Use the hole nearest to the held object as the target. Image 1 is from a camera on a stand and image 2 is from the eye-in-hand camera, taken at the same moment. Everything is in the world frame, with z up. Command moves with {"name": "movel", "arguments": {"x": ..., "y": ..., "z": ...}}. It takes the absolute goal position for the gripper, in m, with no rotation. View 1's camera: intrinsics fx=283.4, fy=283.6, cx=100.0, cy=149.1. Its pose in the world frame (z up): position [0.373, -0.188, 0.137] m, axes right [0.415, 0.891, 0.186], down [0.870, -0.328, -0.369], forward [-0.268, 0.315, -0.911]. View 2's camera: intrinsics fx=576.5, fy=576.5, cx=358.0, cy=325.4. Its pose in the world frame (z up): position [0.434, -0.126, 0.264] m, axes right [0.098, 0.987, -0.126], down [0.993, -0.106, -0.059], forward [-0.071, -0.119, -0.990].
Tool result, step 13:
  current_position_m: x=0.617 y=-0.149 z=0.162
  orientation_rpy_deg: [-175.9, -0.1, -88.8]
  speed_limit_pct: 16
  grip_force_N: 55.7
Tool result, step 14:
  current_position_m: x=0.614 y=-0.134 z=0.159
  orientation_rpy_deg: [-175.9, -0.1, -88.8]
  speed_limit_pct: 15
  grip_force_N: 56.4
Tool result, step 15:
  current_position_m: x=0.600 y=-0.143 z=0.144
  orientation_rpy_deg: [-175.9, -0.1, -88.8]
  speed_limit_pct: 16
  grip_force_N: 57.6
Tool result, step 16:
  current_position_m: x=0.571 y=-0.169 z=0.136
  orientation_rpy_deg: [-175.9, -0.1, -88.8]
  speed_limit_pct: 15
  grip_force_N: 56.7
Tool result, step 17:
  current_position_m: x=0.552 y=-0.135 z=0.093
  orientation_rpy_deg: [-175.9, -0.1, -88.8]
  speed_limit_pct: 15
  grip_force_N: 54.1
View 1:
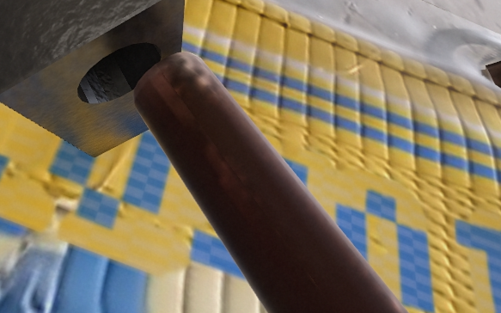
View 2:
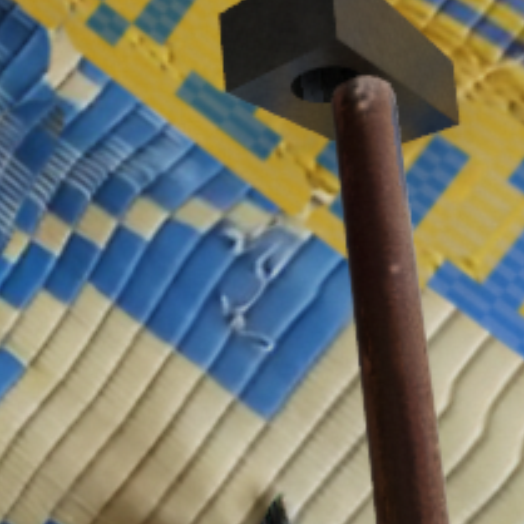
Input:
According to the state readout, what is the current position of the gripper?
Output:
x=0.552 y=-0.135 z=0.093
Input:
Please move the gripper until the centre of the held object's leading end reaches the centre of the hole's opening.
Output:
{"name": "movel", "arguments": {"x": 0.547, "y": -0.146, "z": 0.092}}
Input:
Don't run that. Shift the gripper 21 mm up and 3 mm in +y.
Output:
{"name": "movel", "arguments": {"x": 0.552, "y": -0.132, "z": 0.114}}
